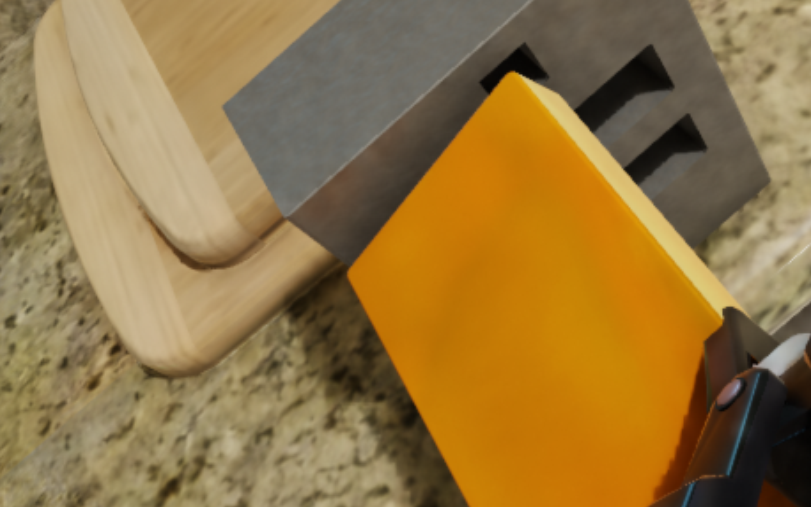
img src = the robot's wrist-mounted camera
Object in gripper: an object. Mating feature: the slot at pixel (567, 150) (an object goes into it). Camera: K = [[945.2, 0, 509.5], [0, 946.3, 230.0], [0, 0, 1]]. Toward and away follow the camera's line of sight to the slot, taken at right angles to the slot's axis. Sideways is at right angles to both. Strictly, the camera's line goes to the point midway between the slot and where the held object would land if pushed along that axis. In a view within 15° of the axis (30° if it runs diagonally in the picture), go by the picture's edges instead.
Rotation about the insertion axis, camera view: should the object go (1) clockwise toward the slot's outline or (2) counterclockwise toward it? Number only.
1
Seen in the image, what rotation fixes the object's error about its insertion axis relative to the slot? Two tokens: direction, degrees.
clockwise 18
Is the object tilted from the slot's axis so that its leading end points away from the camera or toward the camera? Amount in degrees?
Toward, 7°
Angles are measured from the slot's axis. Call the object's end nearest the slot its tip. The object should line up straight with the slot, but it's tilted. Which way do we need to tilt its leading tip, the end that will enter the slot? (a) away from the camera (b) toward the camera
a
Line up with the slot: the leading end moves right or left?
Right
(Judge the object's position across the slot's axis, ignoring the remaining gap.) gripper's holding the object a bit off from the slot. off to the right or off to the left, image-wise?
to the left
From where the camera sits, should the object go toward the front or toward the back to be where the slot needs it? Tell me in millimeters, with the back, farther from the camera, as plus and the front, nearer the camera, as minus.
+28.3 mm
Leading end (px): [449, 182]
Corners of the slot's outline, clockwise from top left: [454, 214], [651, 42], [675, 88], [490, 250]
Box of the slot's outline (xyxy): [454, 42, 675, 250]
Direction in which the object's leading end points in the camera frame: [-0.49, -0.68, 0.55]
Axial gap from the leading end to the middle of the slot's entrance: 7.5 mm
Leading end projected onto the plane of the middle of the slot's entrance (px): [435, 165]
